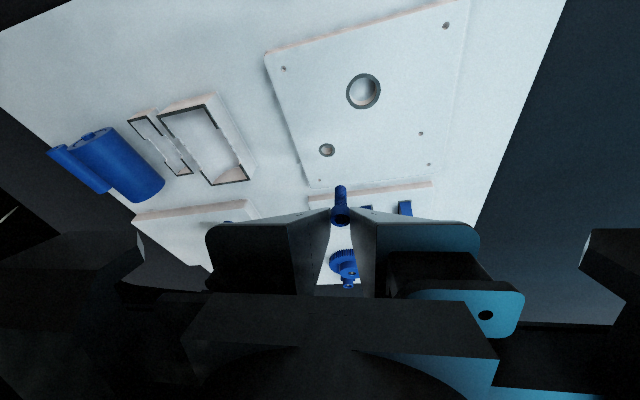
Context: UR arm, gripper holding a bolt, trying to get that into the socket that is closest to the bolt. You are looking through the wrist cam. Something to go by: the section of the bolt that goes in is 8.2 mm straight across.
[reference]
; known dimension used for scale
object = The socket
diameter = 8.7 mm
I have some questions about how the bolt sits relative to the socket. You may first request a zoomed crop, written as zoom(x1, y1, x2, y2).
zoom(280, 140, 410, 270)
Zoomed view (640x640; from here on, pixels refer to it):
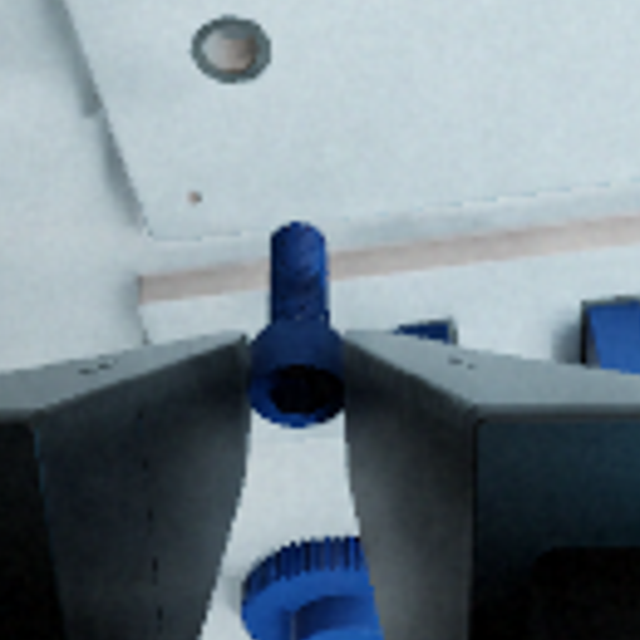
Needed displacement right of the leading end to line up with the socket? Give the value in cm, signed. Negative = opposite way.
-1.1
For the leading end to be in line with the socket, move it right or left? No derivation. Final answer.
Left
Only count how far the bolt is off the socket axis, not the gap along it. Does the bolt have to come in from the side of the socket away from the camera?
Yes
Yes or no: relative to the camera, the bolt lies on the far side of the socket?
Yes
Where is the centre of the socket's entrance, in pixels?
(231, 50)
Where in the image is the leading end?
(298, 242)
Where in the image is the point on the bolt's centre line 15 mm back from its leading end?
(298, 319)
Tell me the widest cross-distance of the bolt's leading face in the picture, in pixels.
57
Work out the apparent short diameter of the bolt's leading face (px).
42
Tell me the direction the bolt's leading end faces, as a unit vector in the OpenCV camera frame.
[0.07, -0.71, 0.70]
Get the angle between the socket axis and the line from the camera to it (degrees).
33
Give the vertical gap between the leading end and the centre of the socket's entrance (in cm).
3.5
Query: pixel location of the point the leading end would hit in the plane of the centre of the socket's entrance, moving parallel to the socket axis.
(299, 97)
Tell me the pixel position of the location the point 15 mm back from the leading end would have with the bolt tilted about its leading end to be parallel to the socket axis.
(297, 320)
